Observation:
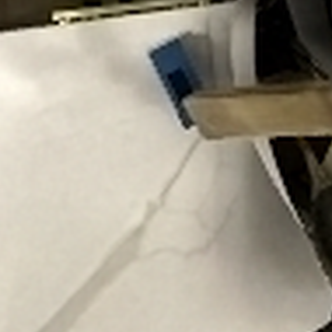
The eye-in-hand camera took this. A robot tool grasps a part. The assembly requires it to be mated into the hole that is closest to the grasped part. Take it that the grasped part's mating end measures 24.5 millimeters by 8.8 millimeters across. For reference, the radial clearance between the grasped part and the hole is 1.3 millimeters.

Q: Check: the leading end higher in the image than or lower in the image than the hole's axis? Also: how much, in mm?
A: Can't tell exactly from this view: somewhere between 6.0 mm higher and 4.0 mm lower. I'd look again from closer, or from another side.

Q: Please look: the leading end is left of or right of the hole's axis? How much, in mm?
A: Unclear from this view: somewhere between 7.0 mm left and 3.0 mm right. I'd look again from closer, or from another side.

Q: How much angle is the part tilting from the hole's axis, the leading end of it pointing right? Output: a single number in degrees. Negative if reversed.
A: -21

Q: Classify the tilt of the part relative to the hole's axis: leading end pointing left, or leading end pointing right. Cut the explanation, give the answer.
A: left

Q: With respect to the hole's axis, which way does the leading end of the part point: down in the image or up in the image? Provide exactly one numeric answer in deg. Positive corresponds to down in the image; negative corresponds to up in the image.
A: 9

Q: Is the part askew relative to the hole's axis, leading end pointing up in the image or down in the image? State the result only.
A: down

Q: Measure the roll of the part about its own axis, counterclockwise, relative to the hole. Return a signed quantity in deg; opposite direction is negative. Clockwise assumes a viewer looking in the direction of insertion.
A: 4

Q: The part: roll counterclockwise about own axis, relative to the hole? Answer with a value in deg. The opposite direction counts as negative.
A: 4
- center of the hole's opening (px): x=183, y=88
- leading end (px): x=198, y=115
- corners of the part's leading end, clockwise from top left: x=180, y=102, x=193, y=91, x=214, y=127, x=202, y=138
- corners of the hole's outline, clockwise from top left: x=166, y=75, x=182, y=66, x=199, y=102, x=184, y=111
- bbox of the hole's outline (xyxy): [166, 66, 199, 111]

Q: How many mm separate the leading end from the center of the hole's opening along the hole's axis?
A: Can't tell exactly when looking along the axis: roughly 80 to 126 mm. A look from the side would help.
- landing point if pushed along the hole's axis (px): x=183, y=89
